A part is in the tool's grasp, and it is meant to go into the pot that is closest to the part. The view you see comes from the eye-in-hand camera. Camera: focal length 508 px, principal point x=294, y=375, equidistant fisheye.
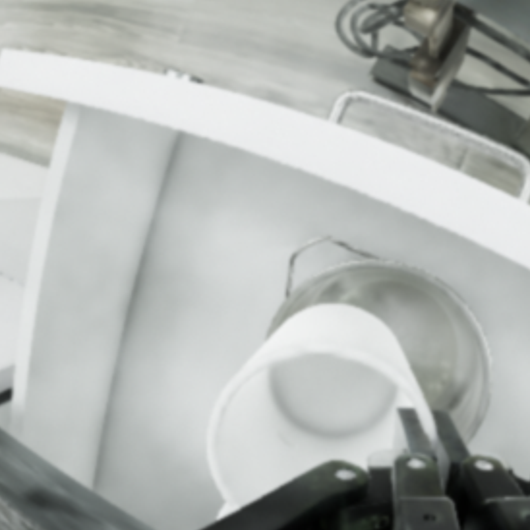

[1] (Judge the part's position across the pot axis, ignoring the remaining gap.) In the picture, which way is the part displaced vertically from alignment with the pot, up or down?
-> Up
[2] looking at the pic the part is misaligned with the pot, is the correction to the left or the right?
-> to the right
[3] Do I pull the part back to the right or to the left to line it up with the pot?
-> right
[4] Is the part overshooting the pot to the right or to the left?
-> left
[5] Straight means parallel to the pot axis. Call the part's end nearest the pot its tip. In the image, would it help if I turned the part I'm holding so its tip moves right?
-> Yes
